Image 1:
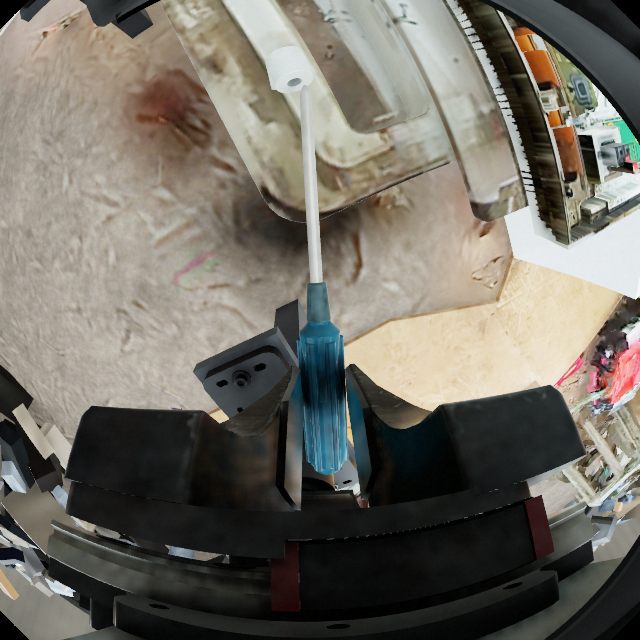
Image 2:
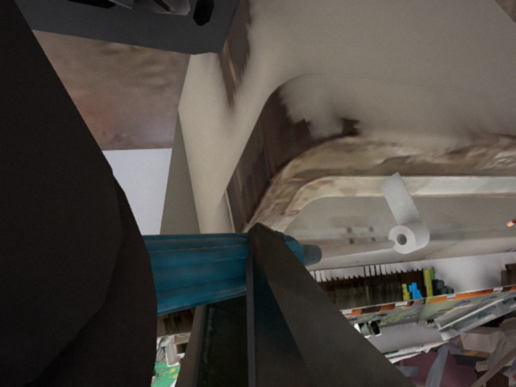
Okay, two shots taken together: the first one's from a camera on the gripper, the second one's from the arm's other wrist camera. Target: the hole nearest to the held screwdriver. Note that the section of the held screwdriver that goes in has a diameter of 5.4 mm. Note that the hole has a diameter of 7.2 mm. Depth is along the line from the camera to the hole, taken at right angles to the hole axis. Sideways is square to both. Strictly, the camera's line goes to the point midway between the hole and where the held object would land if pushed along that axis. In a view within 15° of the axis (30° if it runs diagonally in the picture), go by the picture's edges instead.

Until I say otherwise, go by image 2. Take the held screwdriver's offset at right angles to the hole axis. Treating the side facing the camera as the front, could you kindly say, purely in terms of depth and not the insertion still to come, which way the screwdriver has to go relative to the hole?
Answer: Toward the front
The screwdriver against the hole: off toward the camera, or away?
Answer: away
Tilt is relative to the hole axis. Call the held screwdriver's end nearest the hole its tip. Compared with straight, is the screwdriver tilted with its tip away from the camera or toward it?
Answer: It's tilted with its tip away from the camera.
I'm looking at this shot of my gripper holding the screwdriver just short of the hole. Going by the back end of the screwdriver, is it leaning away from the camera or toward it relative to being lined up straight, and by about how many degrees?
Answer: Toward the camera, 14.8°
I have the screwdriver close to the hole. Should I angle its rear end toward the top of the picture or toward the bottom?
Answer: Bottom
